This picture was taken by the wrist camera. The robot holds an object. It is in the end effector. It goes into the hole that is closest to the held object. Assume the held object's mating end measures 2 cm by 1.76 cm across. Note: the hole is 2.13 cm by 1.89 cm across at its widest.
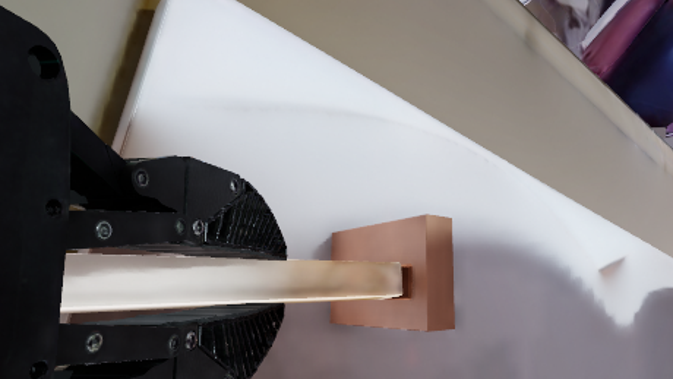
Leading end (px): (391, 281)
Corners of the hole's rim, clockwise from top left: (387, 265), (412, 263), (412, 299), (387, 299)
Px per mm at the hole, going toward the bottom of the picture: 1.8
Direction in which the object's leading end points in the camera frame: [0.76, 0.08, 0.65]
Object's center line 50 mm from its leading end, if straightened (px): (309, 280)
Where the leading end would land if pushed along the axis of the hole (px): (396, 281)
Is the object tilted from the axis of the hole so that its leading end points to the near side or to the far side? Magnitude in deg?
Near side, 2.1°
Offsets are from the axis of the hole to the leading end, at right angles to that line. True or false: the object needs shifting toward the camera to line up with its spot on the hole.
True
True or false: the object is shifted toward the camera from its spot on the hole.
False
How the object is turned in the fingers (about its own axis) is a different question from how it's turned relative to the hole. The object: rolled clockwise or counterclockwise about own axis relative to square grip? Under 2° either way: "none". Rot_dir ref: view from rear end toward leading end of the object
Counterclockwise
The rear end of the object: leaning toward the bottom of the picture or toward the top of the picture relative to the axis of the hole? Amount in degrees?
Down, 0.6°
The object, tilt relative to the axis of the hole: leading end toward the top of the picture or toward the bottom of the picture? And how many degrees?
Up, 0.6°
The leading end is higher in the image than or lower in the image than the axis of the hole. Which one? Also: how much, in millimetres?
Higher, 0.4 mm
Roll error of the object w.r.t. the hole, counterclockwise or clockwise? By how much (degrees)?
Counterclockwise, 6.6°
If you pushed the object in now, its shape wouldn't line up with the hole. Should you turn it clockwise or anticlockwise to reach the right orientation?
Turn it clockwise.
